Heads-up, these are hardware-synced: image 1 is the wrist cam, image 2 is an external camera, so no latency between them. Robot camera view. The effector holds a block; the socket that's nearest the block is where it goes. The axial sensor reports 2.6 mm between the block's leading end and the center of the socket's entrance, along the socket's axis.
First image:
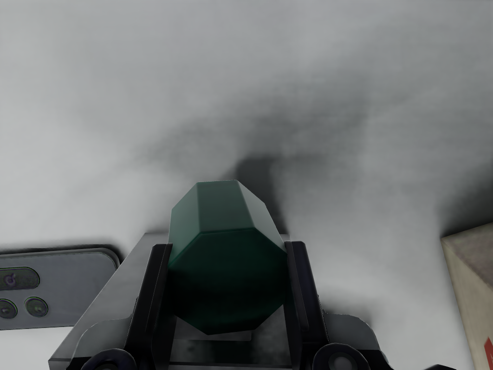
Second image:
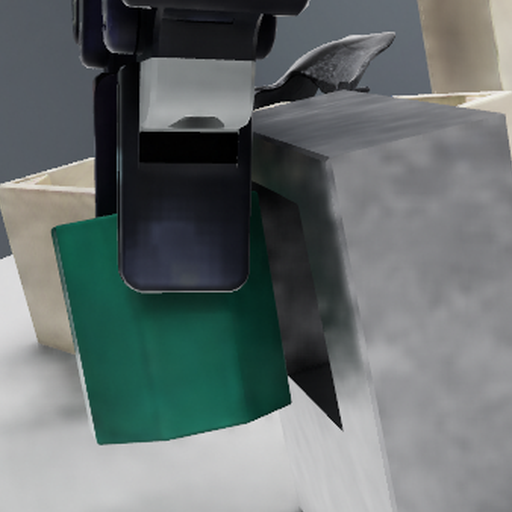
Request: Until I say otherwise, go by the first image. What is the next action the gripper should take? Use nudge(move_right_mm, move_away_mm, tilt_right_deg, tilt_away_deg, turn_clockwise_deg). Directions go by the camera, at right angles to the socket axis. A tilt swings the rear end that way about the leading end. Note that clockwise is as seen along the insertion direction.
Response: nudge(-9.1, 0.4, 1, 5, 11)
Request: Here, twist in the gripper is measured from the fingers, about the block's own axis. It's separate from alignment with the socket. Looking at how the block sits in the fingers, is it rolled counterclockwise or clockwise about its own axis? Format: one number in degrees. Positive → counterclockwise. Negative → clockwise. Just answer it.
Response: 6
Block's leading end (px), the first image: (226, 292)
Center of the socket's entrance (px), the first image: (201, 300)
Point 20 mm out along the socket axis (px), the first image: (199, 251)
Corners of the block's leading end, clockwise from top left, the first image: (200, 263), (243, 259), (259, 330), (202, 337)
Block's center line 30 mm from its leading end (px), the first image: (222, 221)
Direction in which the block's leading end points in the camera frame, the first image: [0.02, 0.92, 0.38]
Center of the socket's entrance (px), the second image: (291, 298)
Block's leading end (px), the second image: (266, 297)
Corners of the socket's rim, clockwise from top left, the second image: (243, 176), (297, 203), (343, 432), (285, 373)
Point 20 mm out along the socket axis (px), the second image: (186, 326)
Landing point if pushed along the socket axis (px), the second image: (279, 293)
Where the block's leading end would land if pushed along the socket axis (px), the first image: (226, 298)
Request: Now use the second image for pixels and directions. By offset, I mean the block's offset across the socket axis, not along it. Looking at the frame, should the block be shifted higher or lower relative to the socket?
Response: Lower
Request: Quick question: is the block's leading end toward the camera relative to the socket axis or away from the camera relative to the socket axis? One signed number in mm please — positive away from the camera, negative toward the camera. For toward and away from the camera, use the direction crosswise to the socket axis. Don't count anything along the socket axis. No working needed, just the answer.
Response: 9
